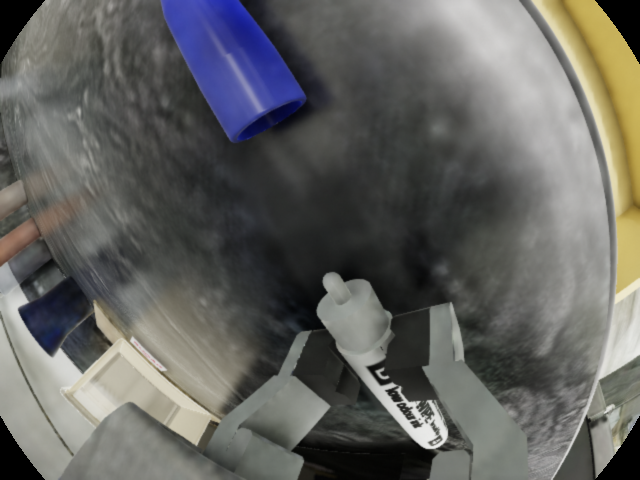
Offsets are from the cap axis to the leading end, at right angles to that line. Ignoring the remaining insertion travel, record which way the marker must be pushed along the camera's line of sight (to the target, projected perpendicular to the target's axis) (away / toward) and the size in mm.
Away, 4.8 mm
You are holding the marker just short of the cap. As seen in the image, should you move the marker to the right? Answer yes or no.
Yes
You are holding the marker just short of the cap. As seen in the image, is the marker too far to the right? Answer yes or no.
No
